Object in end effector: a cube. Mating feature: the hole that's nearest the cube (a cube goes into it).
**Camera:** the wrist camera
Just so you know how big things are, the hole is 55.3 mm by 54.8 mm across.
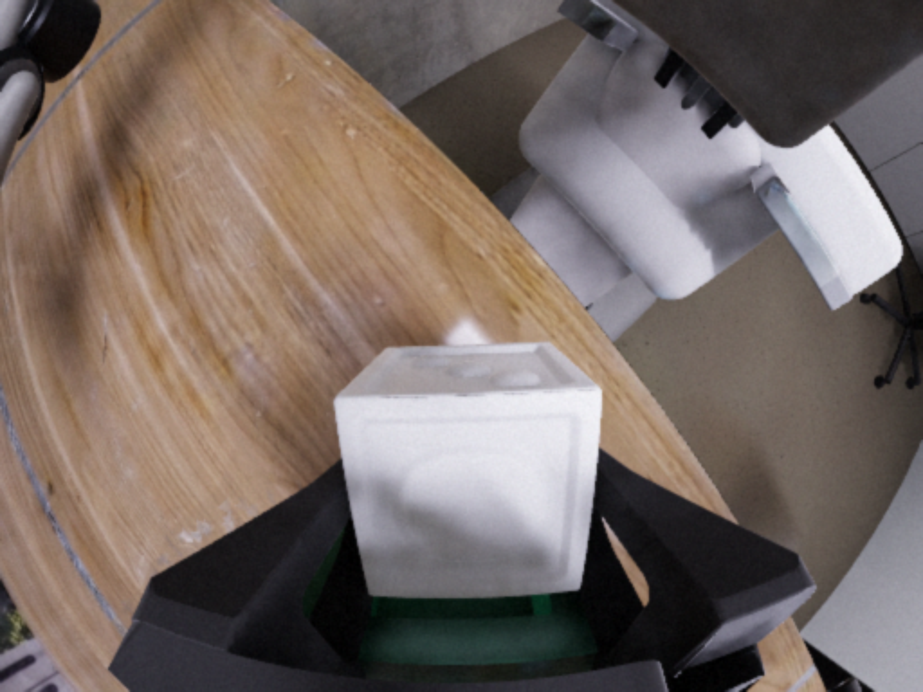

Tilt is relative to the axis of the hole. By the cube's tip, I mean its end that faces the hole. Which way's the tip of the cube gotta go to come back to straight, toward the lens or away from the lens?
Away
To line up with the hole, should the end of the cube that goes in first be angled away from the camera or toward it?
away
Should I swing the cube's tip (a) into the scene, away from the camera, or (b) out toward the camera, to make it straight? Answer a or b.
a
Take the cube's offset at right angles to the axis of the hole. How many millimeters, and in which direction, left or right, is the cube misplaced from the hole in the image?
7.6 mm, right
